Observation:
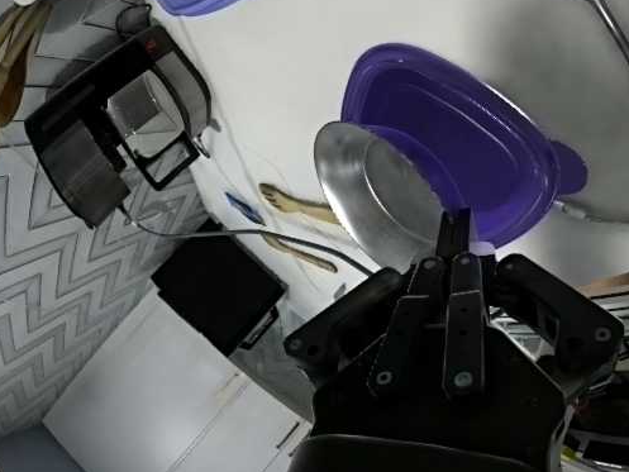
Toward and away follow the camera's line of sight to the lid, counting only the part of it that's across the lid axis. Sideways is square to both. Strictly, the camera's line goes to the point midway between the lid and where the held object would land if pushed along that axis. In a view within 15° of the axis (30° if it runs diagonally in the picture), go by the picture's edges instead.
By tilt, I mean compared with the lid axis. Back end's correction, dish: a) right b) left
a

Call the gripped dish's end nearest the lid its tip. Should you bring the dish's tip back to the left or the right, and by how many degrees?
The left, 11°

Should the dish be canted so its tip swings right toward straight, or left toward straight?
Left

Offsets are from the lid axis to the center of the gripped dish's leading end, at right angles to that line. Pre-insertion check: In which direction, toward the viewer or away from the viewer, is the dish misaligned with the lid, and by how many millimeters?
Toward the viewer, 6.4 mm

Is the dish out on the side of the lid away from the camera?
No

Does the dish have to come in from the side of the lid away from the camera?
No
